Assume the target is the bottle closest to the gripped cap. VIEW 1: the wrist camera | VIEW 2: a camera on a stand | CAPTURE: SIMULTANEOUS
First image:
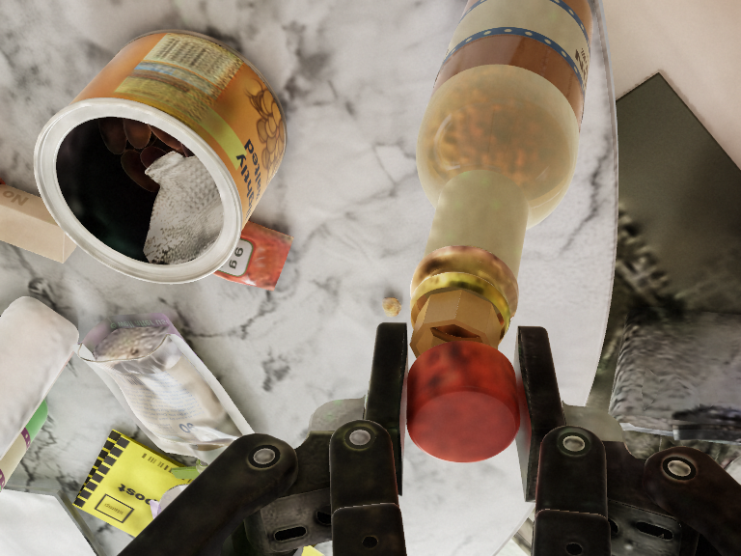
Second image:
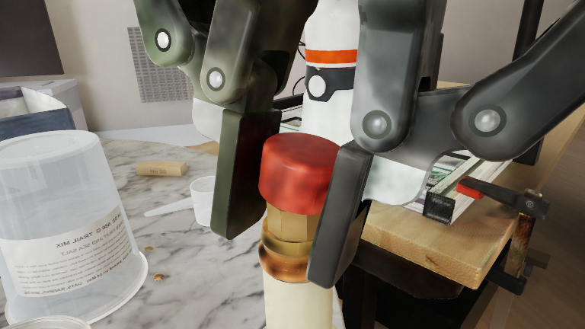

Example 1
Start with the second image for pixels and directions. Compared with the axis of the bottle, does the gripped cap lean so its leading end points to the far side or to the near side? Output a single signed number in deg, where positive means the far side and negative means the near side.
4
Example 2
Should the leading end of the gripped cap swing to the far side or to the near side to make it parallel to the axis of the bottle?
near side
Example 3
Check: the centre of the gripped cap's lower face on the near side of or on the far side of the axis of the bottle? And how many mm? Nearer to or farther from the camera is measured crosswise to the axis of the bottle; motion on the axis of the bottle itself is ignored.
5.0 mm to the near side
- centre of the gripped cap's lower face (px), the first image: (461, 380)
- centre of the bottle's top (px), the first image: (452, 351)
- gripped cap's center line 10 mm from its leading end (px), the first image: (463, 414)
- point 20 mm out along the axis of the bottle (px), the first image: (436, 417)
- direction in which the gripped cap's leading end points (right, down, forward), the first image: [0.03, -0.62, 0.78]
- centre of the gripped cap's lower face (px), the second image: (299, 190)
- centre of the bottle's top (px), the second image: (297, 196)
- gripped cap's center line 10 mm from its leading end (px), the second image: (305, 160)
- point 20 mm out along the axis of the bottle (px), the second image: (296, 135)
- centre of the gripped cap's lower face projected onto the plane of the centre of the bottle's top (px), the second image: (299, 204)
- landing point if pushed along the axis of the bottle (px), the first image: (464, 366)
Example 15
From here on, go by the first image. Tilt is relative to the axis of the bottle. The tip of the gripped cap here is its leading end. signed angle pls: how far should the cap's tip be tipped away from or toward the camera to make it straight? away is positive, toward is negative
-3°
